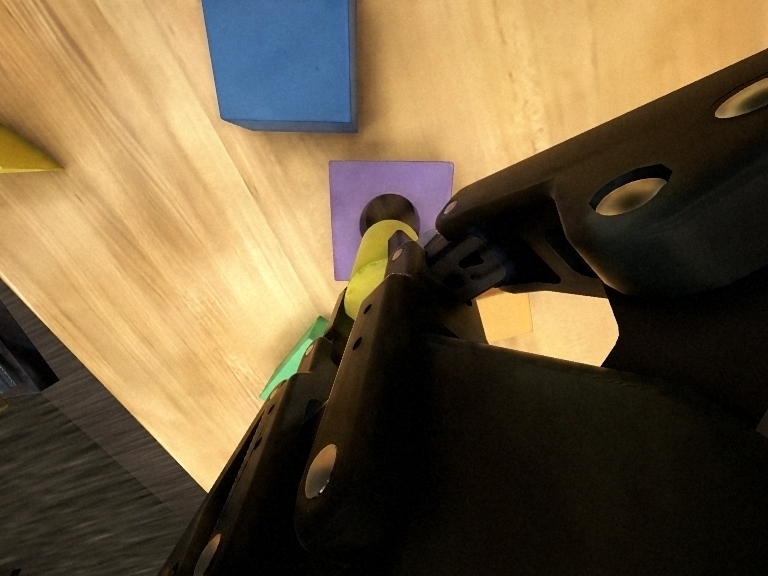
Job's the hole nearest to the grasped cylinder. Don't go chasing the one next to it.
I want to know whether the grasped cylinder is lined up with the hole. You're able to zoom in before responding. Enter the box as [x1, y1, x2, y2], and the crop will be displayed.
[300, 140, 500, 340]
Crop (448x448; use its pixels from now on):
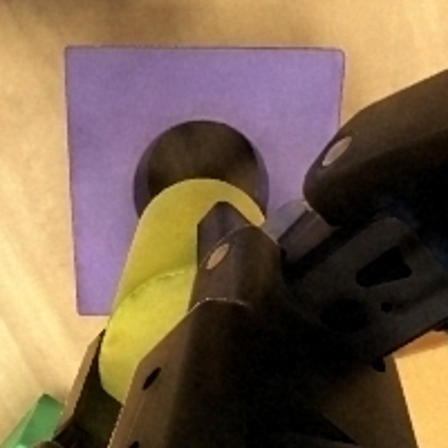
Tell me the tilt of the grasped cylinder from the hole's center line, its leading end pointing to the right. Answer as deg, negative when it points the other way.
0.1
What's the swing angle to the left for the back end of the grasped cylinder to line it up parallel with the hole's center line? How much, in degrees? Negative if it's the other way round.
-0.1
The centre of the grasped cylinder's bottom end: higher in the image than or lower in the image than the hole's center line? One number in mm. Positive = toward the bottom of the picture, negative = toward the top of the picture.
14.1
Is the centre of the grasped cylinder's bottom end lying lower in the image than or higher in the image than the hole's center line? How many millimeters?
14.1 mm lower
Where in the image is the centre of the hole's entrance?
(201, 192)
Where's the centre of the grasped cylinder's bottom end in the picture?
(202, 245)
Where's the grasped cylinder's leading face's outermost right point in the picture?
(269, 245)
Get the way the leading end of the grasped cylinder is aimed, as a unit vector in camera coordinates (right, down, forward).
[0.02, -0.42, 0.91]
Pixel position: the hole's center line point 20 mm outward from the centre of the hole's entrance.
(201, 204)
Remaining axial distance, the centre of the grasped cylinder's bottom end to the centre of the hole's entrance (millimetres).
Can't tell exactly from nearly end-on: probably 0 to 10 mm. A look from the side would settle it.
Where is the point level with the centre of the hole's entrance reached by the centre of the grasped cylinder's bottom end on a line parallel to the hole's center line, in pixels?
(202, 241)
